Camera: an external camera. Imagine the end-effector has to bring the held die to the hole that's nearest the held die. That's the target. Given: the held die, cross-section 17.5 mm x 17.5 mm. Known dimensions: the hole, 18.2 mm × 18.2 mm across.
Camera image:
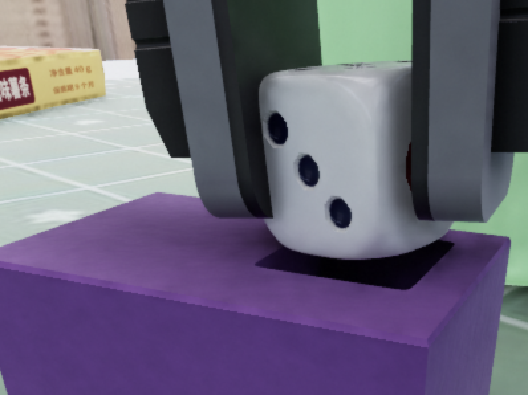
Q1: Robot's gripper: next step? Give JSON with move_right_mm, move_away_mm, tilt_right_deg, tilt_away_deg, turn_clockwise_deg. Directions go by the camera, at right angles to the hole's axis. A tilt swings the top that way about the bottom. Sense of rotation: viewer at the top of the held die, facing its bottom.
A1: {"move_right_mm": -0.6, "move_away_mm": -1.4, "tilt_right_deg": 5, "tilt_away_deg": -2, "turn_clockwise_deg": -16}
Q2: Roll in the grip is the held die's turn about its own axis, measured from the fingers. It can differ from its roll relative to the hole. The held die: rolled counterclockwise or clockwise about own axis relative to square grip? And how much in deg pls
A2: Clockwise, 20 deg
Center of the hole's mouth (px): [359, 253]
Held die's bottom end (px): [364, 239]
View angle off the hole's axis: 73 deg
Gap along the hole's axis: 1 mm
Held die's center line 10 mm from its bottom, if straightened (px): [367, 145]
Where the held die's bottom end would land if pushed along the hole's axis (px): [364, 249]
